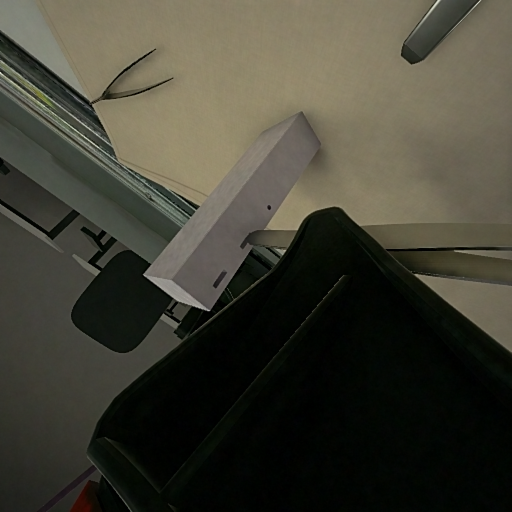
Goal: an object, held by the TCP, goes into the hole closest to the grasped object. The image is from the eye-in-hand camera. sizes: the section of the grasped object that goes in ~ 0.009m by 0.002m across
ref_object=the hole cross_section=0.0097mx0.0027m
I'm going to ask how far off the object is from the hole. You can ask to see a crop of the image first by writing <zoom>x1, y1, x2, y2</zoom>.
<zoom>220, 180, 320, 280</zoom>
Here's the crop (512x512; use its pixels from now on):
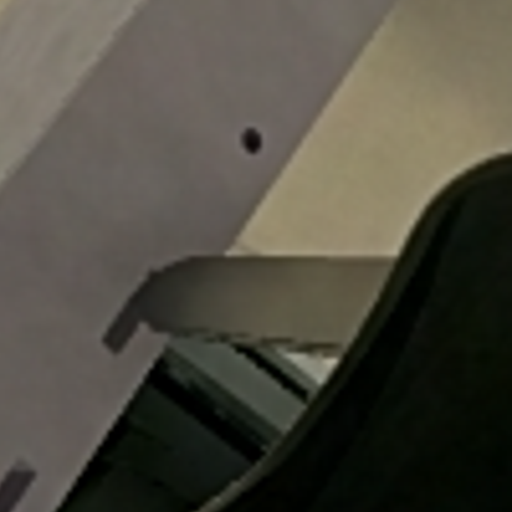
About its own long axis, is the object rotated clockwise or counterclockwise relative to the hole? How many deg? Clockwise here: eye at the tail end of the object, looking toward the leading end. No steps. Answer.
Clockwise, 1°
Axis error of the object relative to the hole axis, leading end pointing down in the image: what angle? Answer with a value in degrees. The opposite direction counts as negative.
-5
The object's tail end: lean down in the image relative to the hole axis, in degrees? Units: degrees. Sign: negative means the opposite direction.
+5
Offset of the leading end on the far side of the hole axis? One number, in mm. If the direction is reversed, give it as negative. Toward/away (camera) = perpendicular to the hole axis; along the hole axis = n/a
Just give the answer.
-3
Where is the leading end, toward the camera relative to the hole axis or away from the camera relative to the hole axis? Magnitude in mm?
Toward, 3 mm
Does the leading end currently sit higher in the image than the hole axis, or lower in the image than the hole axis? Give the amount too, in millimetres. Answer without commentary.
Higher, 2 mm
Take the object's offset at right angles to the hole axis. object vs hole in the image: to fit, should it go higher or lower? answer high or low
low
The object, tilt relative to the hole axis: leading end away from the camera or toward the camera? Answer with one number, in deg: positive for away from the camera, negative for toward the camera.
+2
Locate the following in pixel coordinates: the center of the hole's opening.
x=134, y=311
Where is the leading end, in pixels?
x=145, y=291
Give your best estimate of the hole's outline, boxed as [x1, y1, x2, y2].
[99, 265, 168, 358]
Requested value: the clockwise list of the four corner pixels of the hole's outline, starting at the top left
x=151, y=265, x=168, y=284, x=117, y=358, x=99, y=340
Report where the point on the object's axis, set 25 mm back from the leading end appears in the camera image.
x=330, y=306
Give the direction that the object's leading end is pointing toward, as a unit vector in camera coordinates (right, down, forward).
[-0.60, -0.10, 0.79]
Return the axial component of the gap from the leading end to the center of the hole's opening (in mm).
6 mm
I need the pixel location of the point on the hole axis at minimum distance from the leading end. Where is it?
x=170, y=309
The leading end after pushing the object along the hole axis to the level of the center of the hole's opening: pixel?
x=109, y=294
